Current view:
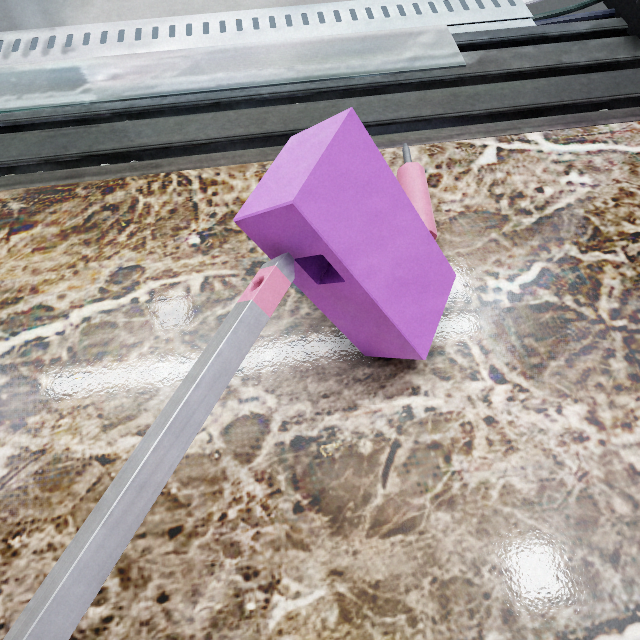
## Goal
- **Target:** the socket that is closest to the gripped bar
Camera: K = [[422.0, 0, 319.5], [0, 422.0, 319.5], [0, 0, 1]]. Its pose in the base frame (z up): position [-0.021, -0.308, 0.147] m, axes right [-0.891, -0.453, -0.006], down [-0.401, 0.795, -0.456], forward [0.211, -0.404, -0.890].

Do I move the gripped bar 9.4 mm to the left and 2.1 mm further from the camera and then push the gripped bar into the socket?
Not yet. That move goes the wrong way. Swing the gripped bar's tail end 5° further from the camera, pivoting on its leading end. Twist it 2° clockwise, as seen from its tail end. Move the gripped bar 9.4 mm to the right and 2.1 mm further from the camera. Then slide it straight in.
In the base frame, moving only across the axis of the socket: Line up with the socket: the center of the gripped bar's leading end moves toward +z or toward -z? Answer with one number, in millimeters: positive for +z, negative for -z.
-5.0
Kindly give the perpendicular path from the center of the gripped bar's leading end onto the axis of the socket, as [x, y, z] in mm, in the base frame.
[-8.2, -0.4, -5.0]
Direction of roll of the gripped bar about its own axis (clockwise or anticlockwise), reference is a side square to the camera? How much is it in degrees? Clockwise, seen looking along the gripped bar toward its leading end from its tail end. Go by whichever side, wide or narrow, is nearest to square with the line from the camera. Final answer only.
26° clockwise
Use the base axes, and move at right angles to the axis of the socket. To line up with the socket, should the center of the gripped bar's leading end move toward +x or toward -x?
-x
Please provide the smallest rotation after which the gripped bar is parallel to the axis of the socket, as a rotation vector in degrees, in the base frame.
[-6, 0, 0]
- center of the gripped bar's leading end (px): [288, 256]
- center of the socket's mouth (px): [319, 270]
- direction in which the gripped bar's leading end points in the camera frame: [0.42, -0.76, 0.50]
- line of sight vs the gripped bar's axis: 55°
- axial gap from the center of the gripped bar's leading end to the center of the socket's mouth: 2.2 mm
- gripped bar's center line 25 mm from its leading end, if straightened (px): [244, 330]
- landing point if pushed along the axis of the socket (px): [292, 250]
